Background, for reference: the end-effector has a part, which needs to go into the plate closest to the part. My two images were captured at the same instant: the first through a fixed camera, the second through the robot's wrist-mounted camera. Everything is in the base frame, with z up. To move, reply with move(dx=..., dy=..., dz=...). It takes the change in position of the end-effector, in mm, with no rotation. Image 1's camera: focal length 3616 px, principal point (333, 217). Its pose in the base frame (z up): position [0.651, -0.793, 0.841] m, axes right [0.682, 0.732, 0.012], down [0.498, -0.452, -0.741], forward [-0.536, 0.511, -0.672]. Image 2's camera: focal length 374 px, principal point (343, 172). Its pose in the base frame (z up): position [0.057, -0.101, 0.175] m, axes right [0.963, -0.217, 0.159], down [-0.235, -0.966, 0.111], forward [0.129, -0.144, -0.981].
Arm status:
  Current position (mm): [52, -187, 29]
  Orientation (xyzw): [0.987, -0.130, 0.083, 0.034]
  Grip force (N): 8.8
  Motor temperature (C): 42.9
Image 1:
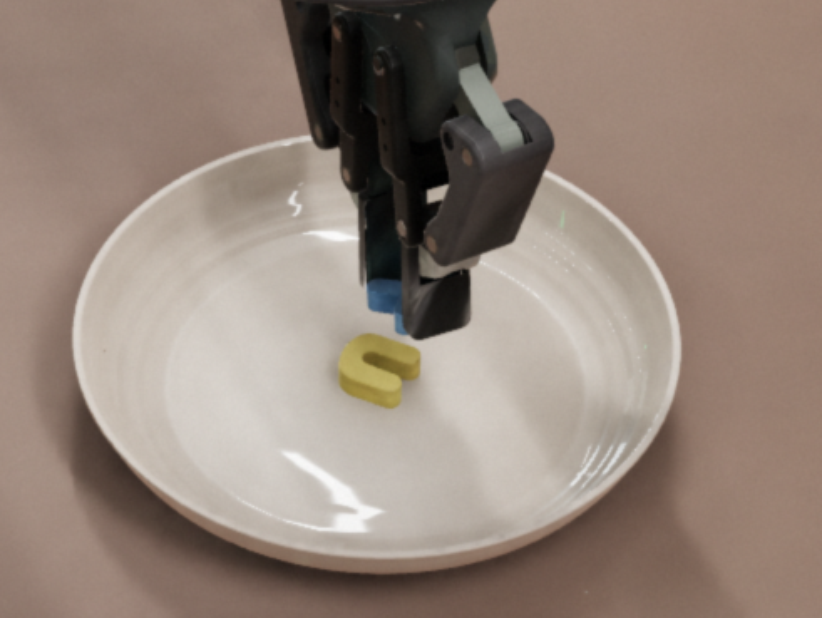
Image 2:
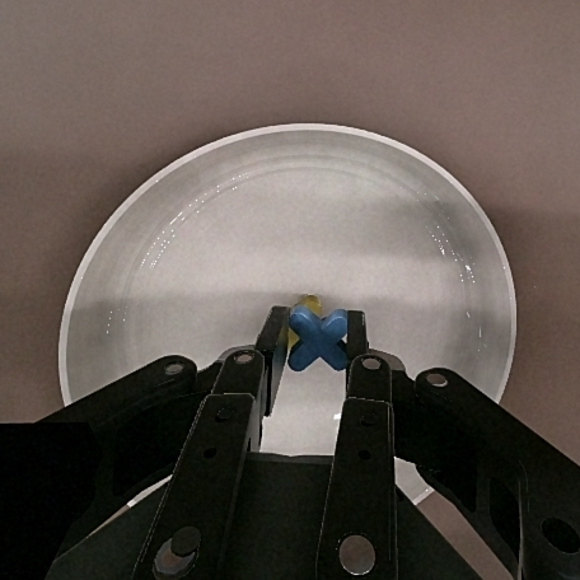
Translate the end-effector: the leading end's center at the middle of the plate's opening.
move(dx=-6, dy=-11, dz=-8)

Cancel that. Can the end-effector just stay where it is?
move(dx=0, dy=0, dz=0)

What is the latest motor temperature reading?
42.9 C
